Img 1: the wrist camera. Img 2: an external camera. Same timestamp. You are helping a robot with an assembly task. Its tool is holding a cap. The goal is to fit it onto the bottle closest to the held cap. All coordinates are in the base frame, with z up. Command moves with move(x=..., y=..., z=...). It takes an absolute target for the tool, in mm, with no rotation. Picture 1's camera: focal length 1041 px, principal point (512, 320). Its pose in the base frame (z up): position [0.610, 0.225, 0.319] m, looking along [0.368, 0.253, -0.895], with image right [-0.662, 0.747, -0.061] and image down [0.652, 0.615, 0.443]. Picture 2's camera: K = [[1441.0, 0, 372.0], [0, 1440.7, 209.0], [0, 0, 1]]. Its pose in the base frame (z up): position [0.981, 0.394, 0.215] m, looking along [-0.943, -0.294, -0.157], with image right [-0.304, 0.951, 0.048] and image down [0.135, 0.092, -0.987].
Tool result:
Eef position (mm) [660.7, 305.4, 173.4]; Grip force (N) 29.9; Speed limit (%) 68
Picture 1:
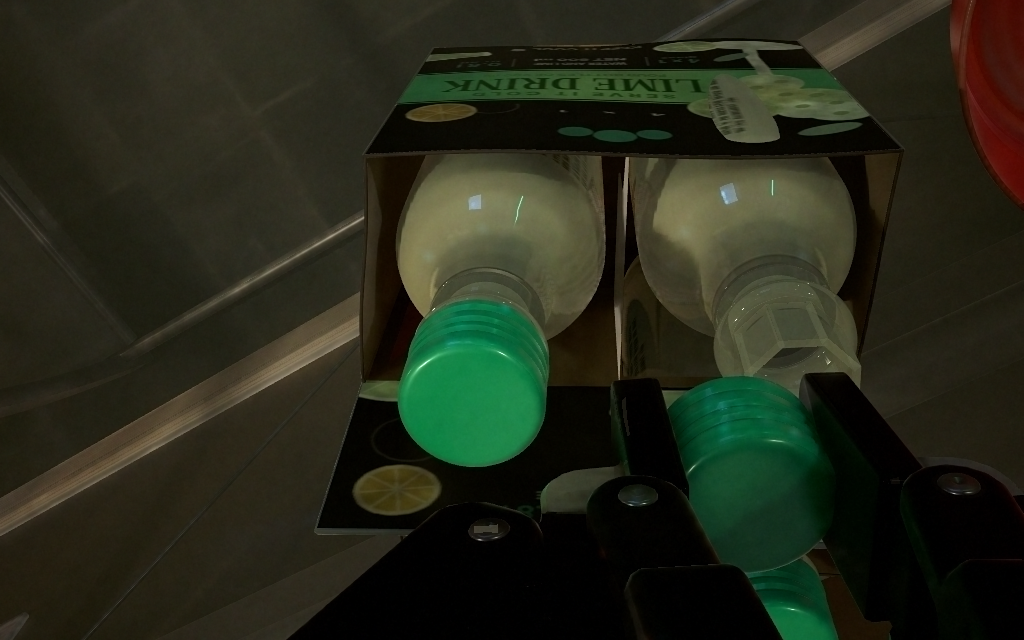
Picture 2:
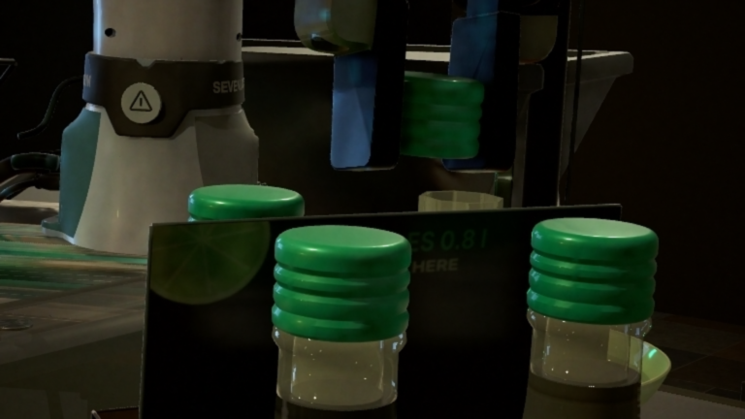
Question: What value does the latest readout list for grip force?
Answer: 29.9 N
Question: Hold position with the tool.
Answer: move(x=660.7, y=305.4, z=173.4)
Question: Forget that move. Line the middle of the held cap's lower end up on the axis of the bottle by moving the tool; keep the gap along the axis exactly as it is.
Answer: move(x=649.7, y=312.6, z=173.4)
